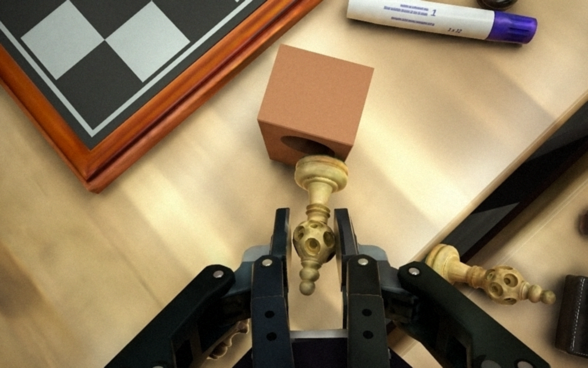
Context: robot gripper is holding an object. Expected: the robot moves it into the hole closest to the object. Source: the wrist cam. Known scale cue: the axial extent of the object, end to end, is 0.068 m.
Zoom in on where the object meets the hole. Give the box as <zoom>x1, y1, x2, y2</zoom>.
<zoom>240, 80, 480, 320</zoom>
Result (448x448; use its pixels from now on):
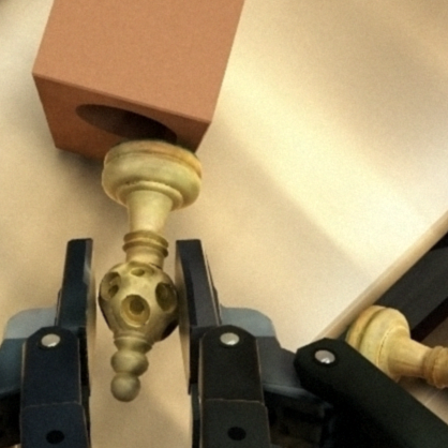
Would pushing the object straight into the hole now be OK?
No. Tilt the object's tail end 7.6° to the left and 16.8° further from the camera, pivoting on its leading end. Shift the object 10.3 mm to the left and 11.8 mm nearer to the camera. Then slide it straight in.
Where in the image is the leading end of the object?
(153, 162)
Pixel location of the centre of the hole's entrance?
(125, 124)
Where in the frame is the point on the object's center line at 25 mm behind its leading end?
(144, 243)
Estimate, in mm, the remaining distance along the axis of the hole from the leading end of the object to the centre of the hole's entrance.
5.2 mm
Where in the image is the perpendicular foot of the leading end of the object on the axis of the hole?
(119, 142)
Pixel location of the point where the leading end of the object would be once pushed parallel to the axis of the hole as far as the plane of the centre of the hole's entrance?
(158, 144)
